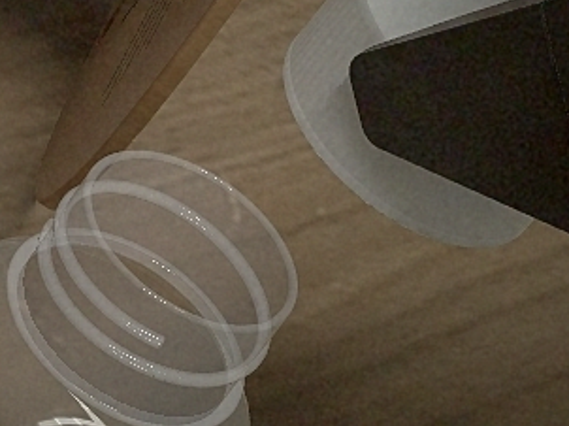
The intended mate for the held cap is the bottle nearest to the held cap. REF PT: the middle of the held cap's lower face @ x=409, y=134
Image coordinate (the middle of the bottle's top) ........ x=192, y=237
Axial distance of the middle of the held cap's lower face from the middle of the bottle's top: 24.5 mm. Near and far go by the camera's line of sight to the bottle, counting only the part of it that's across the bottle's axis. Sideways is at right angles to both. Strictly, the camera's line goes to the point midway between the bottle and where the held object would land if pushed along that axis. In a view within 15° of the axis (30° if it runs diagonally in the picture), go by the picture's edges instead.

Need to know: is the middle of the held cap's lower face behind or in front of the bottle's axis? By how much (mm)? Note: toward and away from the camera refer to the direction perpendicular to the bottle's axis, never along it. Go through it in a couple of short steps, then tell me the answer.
Leading end at x=409, y=134, bottle at x=192, y=237
Gap along the axis ≈ 24.5 mm
Pushed straight on, it lands at x=308, y=266
Its miss has a component of 45.7 px away from the viewer
Scale that way ≈ 4.39 px/mm
Offset = 45.7 / 4.39 = 10.4 mm
So: behind, 10.4 mm
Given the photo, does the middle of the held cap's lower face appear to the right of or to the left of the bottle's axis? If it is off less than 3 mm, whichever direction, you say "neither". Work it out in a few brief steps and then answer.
Leading end at x=409, y=134, bottle at x=192, y=237
Gap along the axis ≈ 24.5 mm
Pushed straight on, it lands at x=308, y=266
Its miss has a component of 109.5 px to the right
Scale that way ≈ 7.97 px/mm
Offset = 109.5 / 7.97 = 13.7 mm
So: right
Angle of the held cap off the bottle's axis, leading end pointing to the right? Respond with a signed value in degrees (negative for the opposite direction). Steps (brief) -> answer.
Leading end at x=409, y=134
10 mm back along its center line: x=454, y=80
If it were straight, that would be at x=452, y=77
The difference has a component of 3.1 px to the right
At about 8.27 px/mm, that's 3.1 / 8.27 = 0.4 mm
Its top leans asin(0.4 / 10) = 2° that way, so its leading end points to the left
So: -2
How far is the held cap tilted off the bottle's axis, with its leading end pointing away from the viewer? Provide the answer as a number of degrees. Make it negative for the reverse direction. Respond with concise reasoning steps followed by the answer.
If it were straight, the held cap would be seen about 59° from end-on
It's seen about 58° from end-on
Its top leans 59 - 58 = 1° toward the viewer, so its leading end points away from the viewer
So: 1
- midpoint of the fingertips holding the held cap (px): x=435, y=60
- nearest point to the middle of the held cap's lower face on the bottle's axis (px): x=292, y=102
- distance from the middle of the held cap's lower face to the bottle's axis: 17.2 mm
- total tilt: 3°
